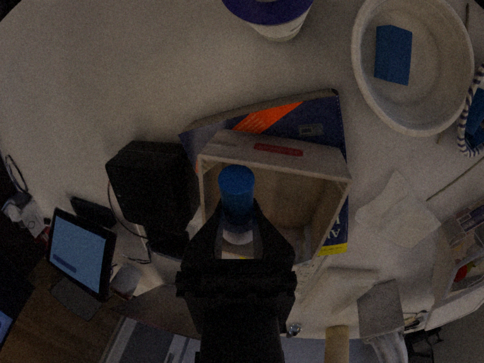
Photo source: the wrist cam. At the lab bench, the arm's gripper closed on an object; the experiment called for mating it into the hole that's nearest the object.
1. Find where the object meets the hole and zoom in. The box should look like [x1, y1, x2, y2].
[190, 140, 290, 240]
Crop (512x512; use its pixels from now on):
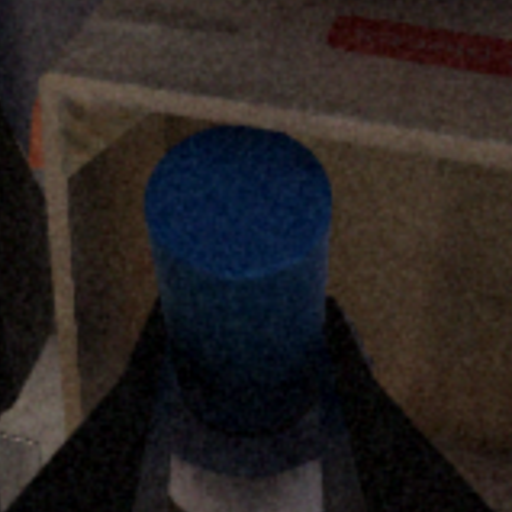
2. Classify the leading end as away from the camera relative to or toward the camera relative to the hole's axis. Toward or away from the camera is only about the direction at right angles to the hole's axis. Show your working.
Leading end at [247, 366], hole at [249, 368]
Gap along the axis ≈ 4.3 mm
Pushed straight in, it lands at [248, 375]
Its miss has a component of 6.9 px toward the camera
Scale that way ≈ 4.3 px/mm
Offset = 6.9 / 4.3 = 1.6 mm
So: Toward
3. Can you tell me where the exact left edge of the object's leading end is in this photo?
[175, 371]
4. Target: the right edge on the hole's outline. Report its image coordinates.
[324, 362]
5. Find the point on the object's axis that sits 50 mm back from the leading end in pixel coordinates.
[238, 231]
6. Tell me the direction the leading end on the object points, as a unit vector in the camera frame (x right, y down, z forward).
[0.01, 0.56, 0.83]
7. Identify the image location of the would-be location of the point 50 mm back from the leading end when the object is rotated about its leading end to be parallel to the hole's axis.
[236, 224]
